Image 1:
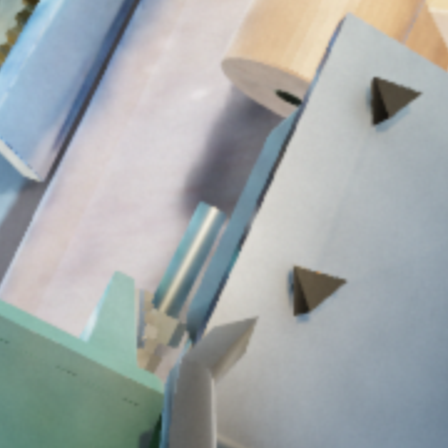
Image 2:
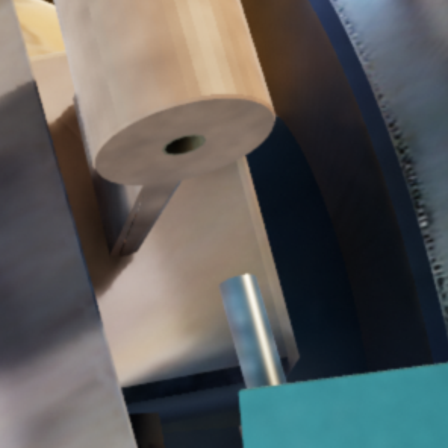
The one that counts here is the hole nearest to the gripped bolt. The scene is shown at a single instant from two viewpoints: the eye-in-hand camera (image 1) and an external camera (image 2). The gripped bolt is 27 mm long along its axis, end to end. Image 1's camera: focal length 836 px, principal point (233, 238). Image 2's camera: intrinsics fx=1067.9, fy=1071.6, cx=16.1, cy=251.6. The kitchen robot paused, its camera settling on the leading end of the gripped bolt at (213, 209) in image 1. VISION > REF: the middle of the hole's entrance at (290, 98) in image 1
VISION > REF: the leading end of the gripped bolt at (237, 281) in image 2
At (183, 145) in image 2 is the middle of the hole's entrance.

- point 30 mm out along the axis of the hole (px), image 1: (224, 231)
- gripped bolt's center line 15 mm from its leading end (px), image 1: (179, 279)
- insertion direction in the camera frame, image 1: [0.44, -0.89, 0.09]
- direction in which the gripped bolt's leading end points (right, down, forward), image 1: [0.44, -0.90, 0.09]
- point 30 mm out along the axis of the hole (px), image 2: (229, 309)
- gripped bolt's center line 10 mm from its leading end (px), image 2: (254, 342)
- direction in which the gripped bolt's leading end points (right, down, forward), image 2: [-0.19, -0.92, 0.34]
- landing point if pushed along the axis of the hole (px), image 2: (194, 126)
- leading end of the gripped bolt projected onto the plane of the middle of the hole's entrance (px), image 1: (275, 83)
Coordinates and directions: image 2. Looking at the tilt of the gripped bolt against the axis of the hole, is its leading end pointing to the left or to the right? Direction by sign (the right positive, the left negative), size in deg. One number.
-0.1
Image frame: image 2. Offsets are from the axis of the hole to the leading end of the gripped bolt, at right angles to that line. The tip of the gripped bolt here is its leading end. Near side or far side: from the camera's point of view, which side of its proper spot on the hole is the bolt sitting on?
Near side
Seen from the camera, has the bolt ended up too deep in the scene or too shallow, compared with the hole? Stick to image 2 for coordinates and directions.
Too shallow
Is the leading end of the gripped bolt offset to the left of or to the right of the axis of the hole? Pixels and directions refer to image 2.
right
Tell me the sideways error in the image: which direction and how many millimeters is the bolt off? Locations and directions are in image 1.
Left, 3.9 mm
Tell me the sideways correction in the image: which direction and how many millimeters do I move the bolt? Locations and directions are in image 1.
Right, 3.9 mm
